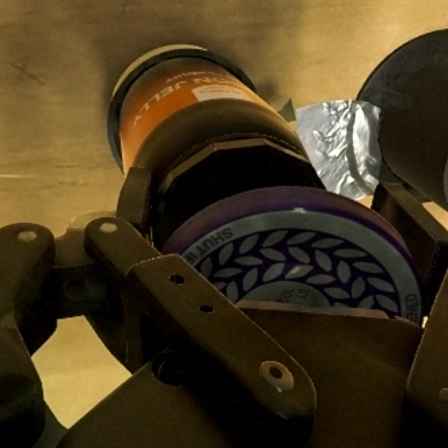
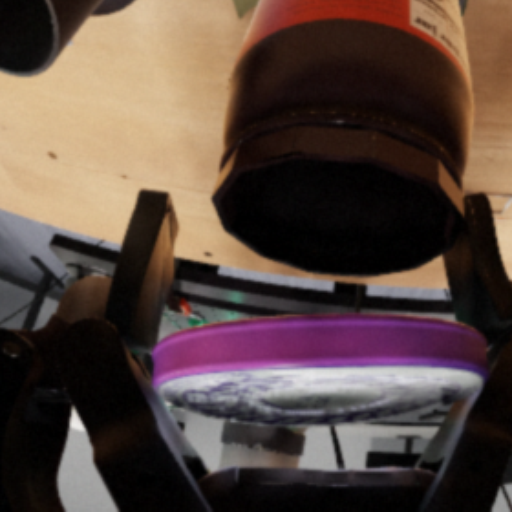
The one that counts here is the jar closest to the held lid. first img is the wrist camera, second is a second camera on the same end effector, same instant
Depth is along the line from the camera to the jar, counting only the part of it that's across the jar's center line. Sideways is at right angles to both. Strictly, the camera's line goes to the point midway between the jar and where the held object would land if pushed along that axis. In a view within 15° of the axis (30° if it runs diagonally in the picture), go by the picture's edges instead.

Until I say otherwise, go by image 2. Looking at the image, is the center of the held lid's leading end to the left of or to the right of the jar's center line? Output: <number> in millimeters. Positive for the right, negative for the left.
0.6
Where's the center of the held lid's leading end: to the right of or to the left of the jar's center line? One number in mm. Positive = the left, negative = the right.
-0.6
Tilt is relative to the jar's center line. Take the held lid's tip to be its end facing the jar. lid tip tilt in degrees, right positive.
-9
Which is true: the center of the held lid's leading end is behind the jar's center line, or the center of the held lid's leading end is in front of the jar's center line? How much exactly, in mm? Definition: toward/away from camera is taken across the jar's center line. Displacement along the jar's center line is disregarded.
0.5 mm in front
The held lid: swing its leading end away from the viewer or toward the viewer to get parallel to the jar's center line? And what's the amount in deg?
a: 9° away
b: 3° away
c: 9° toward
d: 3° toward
d
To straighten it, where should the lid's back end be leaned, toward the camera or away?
It should be leaned away from the camera.
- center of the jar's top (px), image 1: [244, 233]
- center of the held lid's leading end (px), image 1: [277, 302]
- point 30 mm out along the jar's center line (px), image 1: [274, 288]
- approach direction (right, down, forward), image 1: [-0.09, -0.36, 0.93]
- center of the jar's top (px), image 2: [335, 228]
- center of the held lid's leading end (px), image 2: [320, 369]
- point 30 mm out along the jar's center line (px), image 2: [320, 347]
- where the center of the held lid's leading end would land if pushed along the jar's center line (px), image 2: [337, 227]
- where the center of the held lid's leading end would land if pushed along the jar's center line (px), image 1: [242, 234]
